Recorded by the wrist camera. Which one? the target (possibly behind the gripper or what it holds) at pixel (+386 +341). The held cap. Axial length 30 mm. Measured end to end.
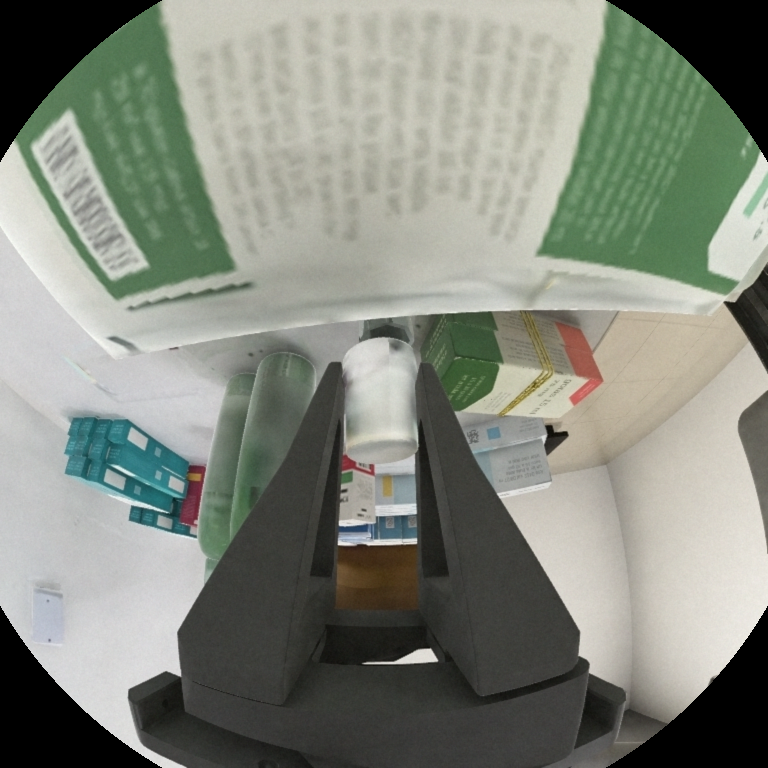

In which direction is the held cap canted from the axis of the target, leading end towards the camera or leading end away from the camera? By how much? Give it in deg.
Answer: 0°
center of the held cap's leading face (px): (378,359)
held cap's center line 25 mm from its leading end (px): (381,436)
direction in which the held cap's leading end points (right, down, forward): [-0.03, -0.83, 0.56]
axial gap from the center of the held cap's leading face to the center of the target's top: 7 mm
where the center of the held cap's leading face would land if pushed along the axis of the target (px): (378,342)
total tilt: 0°
